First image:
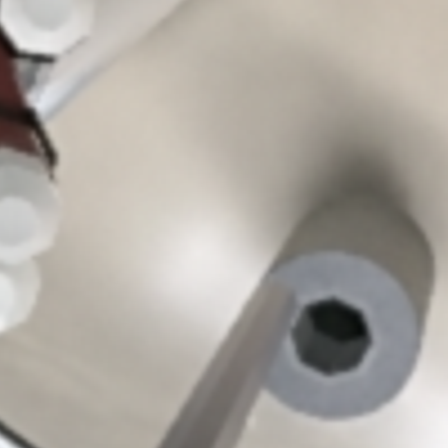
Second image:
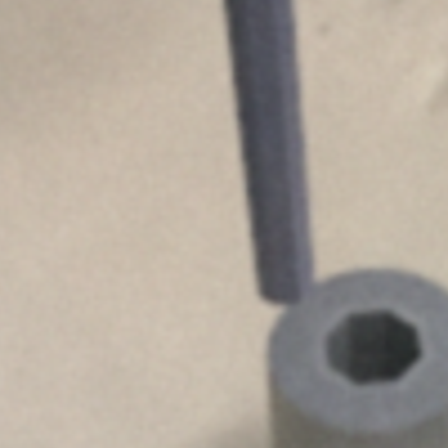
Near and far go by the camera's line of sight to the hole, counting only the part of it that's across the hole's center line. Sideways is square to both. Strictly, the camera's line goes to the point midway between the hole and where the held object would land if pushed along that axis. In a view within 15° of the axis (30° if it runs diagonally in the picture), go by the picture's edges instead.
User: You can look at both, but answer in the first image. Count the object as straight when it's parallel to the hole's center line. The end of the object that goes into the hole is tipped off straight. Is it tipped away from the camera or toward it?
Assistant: away
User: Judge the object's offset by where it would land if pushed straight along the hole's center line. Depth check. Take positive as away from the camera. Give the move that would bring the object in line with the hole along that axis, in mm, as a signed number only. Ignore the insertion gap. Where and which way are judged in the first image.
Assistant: +5.9
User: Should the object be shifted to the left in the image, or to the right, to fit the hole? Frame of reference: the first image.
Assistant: It should be shifted to the right.
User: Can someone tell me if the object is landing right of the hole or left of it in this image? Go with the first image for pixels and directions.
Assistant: It's landing left of it.
